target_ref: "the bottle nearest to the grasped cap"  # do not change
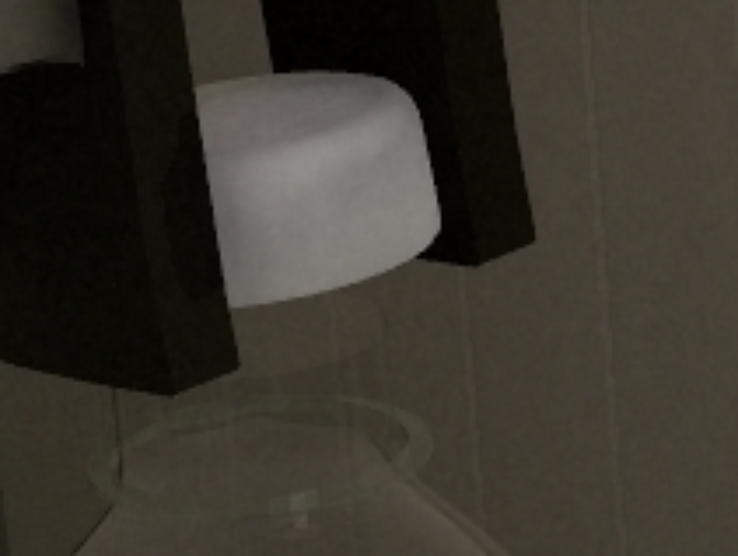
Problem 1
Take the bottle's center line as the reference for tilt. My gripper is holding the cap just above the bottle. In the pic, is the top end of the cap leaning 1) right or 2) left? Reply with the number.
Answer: 2
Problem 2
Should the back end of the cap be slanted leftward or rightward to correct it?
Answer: It should be slanted rightward.
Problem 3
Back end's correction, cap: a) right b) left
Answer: a
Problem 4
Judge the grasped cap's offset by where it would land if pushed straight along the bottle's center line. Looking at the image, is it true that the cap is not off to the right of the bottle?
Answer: No
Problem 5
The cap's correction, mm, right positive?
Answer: -1.9 mm
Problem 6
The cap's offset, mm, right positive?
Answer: 1.9 mm
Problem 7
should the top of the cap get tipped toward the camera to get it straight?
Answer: yes
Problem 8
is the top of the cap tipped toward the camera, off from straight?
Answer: no
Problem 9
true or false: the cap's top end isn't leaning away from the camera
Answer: false
